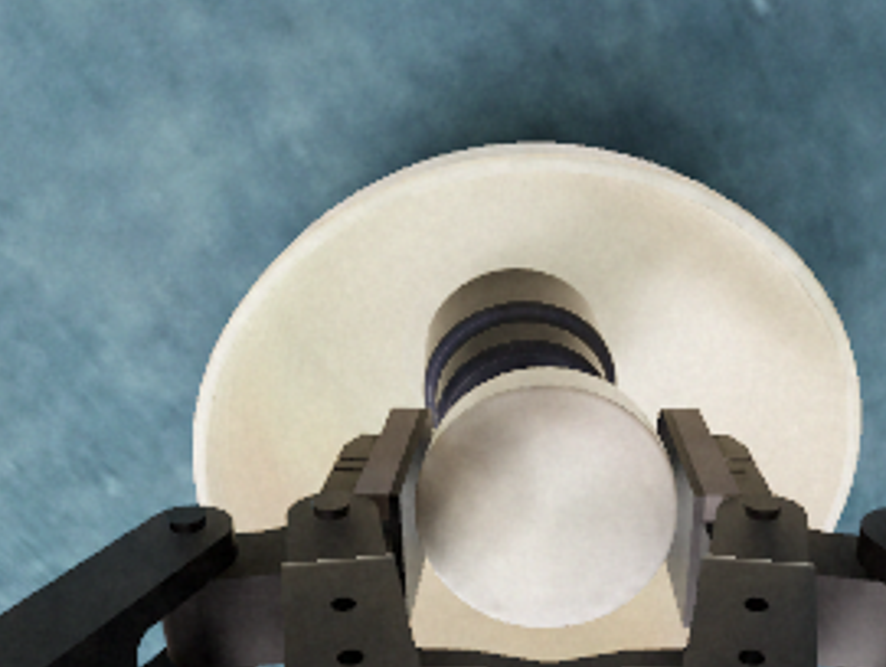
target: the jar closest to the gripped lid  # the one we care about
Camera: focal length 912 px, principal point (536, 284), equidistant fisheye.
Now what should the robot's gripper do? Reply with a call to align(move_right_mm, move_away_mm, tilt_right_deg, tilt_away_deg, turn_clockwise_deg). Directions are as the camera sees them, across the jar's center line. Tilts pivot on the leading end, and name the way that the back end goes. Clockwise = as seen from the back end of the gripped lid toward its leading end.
align(-1.5, 5.8, 3, 16, 0)
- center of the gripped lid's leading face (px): (545, 485)
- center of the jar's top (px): (526, 424)
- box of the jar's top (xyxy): [437, 346, 612, 494]
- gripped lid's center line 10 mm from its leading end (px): (546, 508)
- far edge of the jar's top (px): (539, 493)
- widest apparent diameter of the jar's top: 176 px
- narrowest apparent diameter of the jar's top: 146 px
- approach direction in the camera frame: [-0.10, -0.40, 0.91]
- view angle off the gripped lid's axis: 21 deg
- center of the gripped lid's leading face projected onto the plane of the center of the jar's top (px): (529, 397)
